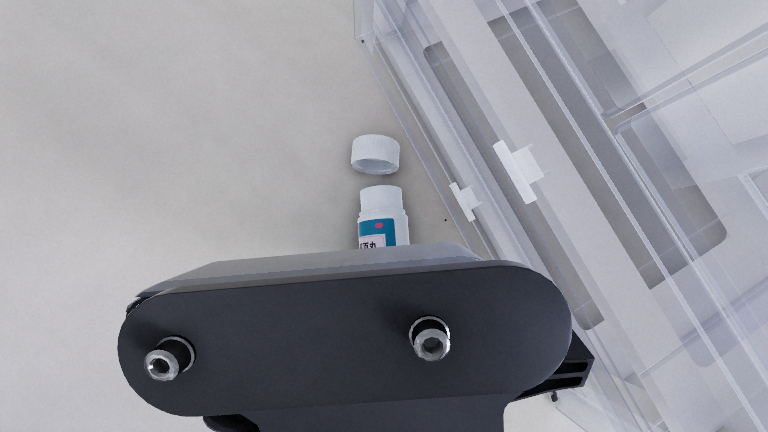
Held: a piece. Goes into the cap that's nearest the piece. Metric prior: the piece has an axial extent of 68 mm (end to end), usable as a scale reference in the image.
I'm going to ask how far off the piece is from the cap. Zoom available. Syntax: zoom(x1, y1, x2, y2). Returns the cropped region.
zoom(310, 120, 450, 260)
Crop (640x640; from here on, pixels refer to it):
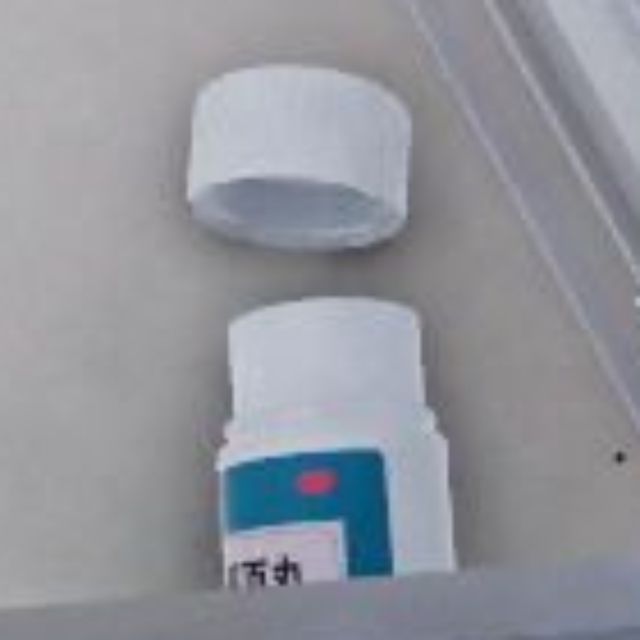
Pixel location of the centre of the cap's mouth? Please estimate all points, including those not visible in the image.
(296, 214)
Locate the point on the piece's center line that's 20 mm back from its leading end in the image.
(331, 446)
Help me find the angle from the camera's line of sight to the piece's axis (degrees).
75°
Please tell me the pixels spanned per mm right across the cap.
6.1
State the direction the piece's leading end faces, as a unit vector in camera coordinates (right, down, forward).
[-0.07, -0.98, 0.17]
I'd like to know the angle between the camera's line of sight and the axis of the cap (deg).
71°
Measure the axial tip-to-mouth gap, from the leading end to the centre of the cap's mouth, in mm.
18.0 mm
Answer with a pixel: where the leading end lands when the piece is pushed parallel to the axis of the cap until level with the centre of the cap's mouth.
(330, 220)
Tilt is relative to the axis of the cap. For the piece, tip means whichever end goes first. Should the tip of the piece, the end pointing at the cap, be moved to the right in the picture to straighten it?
Yes
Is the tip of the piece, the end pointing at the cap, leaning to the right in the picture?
No
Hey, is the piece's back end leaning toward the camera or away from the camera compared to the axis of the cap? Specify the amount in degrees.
Toward, 1°
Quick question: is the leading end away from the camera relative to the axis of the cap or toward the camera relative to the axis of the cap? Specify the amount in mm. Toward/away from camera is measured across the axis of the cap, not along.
Can't tell exactly from this view: probably between 2.0 mm toward and 8.0 mm away. I'd look again from closer, or from another side.
